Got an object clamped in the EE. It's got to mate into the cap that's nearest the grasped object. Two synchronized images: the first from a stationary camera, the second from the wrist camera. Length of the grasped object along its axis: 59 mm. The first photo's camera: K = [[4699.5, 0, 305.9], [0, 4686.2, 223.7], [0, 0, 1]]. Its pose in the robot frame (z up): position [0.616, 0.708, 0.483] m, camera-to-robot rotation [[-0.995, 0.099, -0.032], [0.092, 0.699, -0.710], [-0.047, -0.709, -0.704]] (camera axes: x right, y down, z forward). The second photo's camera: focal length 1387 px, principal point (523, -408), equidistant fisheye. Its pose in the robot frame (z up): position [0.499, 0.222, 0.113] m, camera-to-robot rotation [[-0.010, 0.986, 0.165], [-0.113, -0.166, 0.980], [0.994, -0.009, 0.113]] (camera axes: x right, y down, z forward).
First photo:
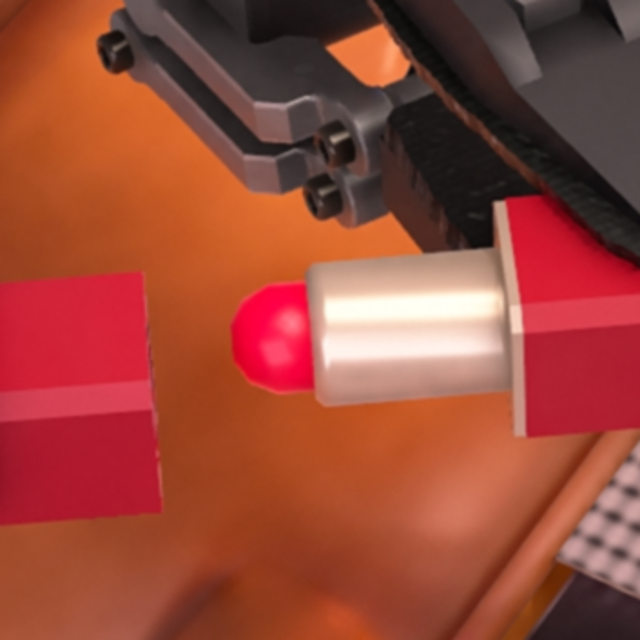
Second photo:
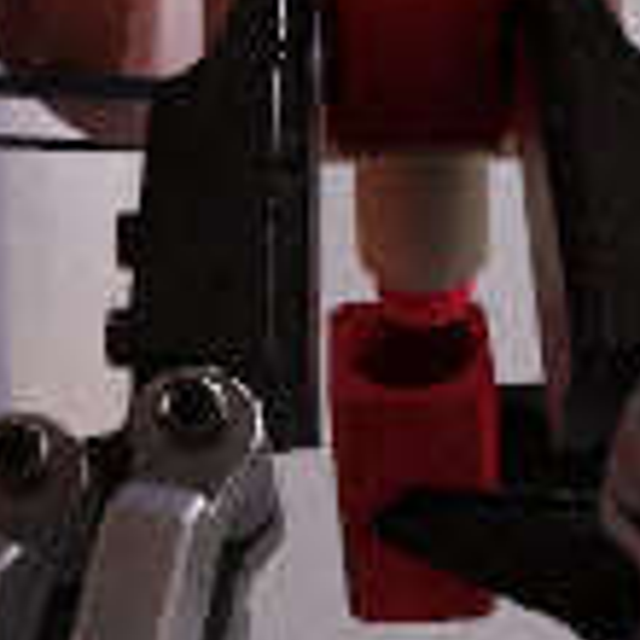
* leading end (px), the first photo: (231, 342)
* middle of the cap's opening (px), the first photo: (152, 391)
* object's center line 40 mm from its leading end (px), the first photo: (600, 310)
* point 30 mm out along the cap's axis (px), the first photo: (430, 368)
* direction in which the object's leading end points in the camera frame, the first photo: [-1.00, 0.09, -0.02]
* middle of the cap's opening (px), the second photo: (409, 347)
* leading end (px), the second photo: (425, 314)
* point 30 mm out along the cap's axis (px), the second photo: (401, 153)
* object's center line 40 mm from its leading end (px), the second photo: (418, 26)
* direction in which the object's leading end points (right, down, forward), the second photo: [-0.01, 0.99, 0.14]
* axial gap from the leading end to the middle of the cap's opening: 8.9 mm
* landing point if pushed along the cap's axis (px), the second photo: (427, 368)
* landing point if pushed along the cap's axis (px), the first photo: (149, 349)
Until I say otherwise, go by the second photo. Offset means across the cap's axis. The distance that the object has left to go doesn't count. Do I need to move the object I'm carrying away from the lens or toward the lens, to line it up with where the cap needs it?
I need to move it away from the lens.
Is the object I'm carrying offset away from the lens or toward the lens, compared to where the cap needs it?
It's offset toward the lens.
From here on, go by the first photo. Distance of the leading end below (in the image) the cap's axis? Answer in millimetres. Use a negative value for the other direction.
-4.5
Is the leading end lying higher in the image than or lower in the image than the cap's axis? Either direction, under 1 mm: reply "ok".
higher
